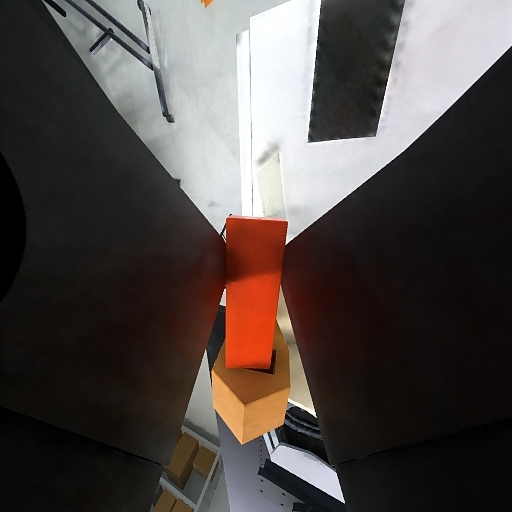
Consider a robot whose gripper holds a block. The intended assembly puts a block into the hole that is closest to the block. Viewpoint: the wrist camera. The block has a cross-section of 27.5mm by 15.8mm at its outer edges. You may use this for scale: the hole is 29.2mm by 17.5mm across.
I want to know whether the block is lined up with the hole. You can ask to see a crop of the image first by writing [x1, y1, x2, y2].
[60, 190, 300, 430]
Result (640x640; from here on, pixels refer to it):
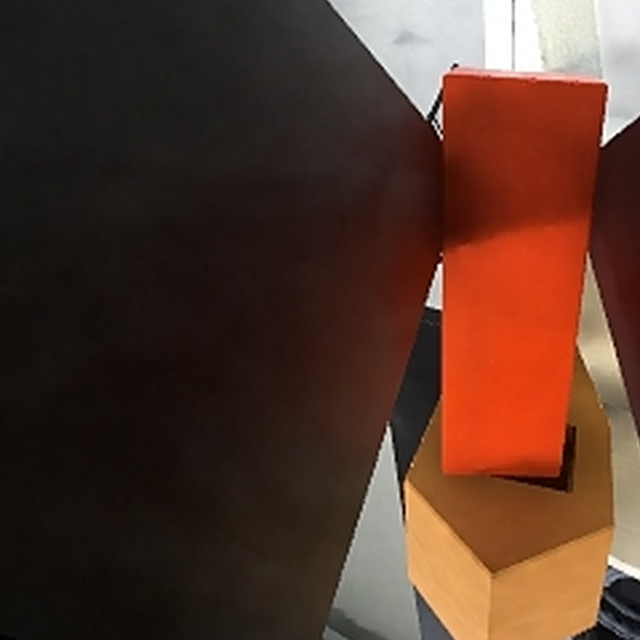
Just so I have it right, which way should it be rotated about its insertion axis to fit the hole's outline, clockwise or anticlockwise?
Clockwise
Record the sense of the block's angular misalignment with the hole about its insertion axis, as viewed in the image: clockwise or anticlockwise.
anticlockwise
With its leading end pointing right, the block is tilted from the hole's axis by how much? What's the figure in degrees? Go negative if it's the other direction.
0
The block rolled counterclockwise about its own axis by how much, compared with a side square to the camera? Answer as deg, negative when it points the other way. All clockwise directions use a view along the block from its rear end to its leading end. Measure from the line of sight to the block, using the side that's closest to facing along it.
2
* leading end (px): [502, 445]
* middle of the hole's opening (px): [516, 445]
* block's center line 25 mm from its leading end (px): [507, 364]
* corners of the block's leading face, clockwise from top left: [451, 416], [554, 419], [560, 478], [441, 475]
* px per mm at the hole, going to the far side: 3.7
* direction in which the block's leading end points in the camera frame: [-0.06, 0.95, 0.32]
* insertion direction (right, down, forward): [-0.06, 0.94, 0.33]
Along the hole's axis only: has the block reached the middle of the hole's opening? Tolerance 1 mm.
yes
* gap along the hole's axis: 0.6 mm
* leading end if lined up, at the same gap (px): [516, 443]
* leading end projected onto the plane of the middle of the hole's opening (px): [502, 446]
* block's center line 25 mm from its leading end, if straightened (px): [507, 365]
